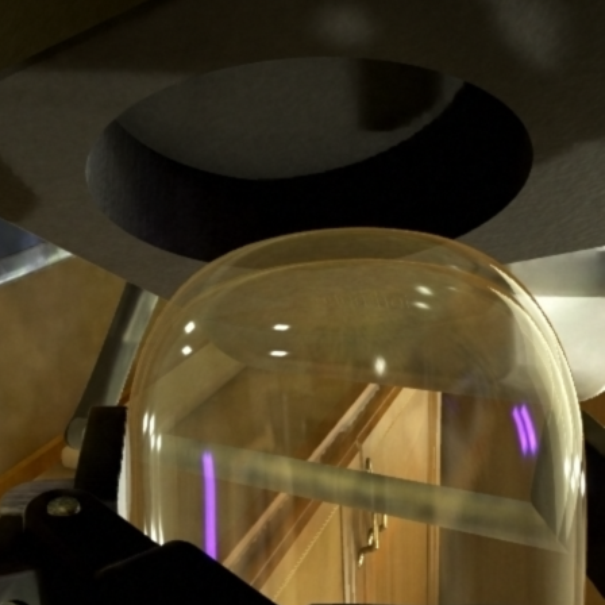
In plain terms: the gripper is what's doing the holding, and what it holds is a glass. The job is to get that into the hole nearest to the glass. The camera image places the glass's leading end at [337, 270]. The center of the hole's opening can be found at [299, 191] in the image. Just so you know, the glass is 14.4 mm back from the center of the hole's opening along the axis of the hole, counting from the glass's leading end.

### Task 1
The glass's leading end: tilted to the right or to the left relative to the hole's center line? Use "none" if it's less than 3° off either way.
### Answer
none
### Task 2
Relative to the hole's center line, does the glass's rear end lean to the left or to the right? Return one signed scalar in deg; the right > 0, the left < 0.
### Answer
1
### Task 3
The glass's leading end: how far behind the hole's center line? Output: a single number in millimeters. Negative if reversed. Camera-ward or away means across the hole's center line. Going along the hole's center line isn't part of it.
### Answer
6.3
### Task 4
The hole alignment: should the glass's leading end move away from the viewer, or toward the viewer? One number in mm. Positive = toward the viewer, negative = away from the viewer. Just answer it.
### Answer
6.3
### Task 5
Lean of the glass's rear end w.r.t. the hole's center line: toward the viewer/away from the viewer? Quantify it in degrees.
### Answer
3° away
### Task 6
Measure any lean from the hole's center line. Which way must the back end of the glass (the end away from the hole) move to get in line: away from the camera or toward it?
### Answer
Toward it
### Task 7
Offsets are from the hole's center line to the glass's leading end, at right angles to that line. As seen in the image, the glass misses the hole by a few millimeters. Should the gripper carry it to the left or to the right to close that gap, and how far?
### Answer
To the left, 7.4 mm
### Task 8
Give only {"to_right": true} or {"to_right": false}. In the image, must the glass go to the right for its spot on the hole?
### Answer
{"to_right": false}
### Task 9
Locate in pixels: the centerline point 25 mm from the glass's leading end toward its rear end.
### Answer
[340, 392]
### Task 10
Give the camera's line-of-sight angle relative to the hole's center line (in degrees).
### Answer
63
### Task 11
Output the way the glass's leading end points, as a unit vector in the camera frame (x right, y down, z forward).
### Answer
[0.01, -0.98, 0.17]
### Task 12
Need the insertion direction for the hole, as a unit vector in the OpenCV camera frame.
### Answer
[0.04, -0.98, 0.22]
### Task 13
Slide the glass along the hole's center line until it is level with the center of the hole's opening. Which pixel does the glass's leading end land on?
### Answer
[337, 203]
